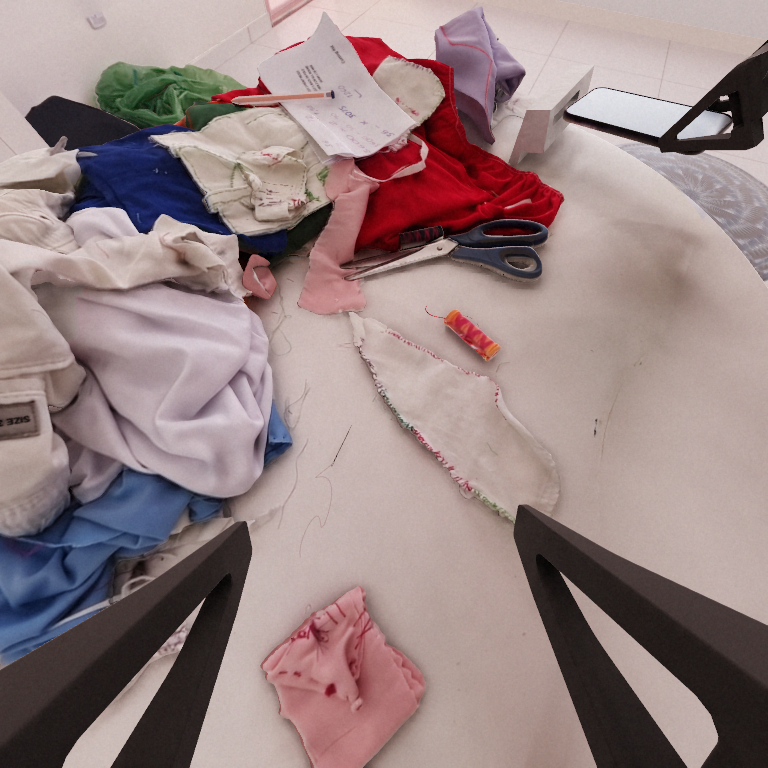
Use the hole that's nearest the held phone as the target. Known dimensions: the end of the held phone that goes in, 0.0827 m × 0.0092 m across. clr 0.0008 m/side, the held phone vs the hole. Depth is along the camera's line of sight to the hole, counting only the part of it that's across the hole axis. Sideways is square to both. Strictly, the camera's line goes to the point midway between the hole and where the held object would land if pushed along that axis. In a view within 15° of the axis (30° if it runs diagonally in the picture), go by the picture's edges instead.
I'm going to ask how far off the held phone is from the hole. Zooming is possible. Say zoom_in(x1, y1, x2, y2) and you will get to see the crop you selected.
zoom_in(440, 0, 730, 290)
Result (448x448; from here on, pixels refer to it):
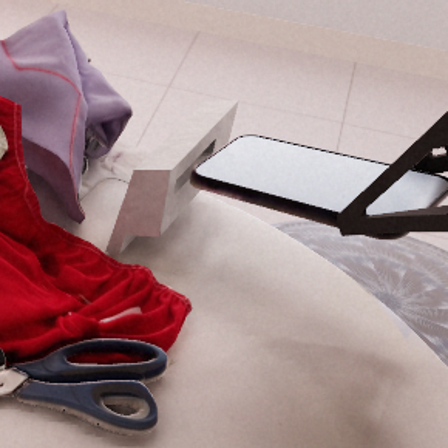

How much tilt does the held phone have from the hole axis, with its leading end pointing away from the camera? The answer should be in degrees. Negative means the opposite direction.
8

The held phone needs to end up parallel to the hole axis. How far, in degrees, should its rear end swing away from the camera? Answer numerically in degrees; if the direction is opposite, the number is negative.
8

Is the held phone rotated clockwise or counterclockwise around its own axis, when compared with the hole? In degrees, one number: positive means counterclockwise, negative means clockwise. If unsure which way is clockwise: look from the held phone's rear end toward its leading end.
0

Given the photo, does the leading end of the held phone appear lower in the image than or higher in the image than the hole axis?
higher

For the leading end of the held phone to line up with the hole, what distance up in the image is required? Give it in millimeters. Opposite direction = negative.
-5.5

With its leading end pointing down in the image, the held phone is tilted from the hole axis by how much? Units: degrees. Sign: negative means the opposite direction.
-11

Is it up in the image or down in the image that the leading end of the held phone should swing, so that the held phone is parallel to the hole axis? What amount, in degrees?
down, 11°

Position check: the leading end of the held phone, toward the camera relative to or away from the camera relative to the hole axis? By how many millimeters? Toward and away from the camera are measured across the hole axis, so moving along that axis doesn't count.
Hard to tell from this view: somewhere between 6.0 mm toward and 12.0 mm away. I'd look again from closer, or from another side.
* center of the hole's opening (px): (195, 166)
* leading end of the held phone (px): (212, 157)
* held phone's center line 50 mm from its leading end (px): (272, 172)
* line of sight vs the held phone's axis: 68°
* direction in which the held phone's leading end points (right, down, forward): [-0.67, -0.61, 0.42]
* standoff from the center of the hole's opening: 11.5 mm
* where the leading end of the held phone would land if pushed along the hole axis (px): (197, 157)
